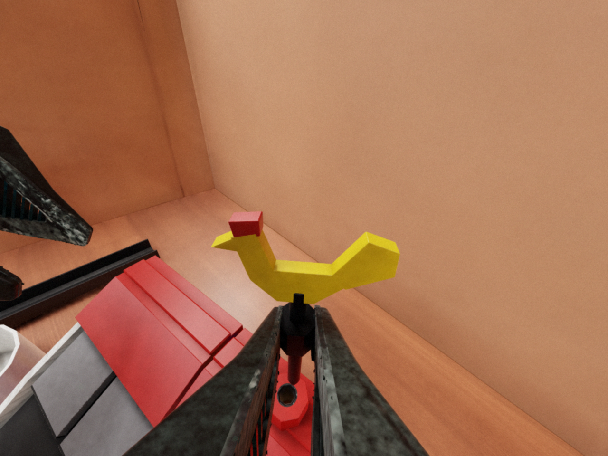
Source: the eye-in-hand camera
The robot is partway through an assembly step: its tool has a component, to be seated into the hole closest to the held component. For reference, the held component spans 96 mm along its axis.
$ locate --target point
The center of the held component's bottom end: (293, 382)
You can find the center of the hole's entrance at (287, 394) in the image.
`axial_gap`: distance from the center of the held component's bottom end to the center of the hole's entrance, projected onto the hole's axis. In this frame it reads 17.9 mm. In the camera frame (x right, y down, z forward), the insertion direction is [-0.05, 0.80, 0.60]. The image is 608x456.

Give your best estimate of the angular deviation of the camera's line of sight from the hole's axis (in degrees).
17.7
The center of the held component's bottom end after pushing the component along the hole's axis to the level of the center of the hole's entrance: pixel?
(292, 396)
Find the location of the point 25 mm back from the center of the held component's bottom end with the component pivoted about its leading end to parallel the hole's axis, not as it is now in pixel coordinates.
(294, 359)
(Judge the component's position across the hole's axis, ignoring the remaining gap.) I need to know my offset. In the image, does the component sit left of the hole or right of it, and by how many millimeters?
Right of it, 2.9 mm
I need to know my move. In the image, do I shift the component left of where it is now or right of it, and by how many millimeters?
Left of it, 2.9 mm
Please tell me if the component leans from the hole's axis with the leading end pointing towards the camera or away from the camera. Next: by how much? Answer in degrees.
1.7° towards
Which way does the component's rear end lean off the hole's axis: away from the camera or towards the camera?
away
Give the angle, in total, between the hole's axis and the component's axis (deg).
1.7
